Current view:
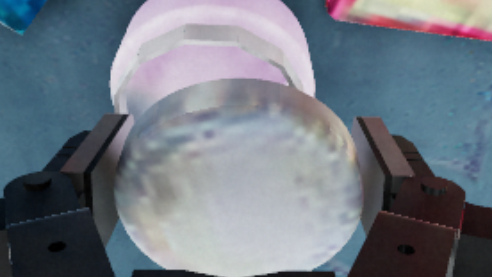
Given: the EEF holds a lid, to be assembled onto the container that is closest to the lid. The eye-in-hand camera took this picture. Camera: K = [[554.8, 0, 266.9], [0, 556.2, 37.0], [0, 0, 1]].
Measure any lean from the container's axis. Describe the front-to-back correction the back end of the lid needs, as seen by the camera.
Leaning away from the camera
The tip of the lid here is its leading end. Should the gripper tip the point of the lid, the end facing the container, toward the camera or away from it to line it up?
Toward the camera
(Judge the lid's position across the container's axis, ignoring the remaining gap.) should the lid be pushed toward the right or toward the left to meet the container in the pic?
toward the left
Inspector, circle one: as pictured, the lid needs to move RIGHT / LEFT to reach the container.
Left
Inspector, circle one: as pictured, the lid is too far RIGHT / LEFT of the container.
Right
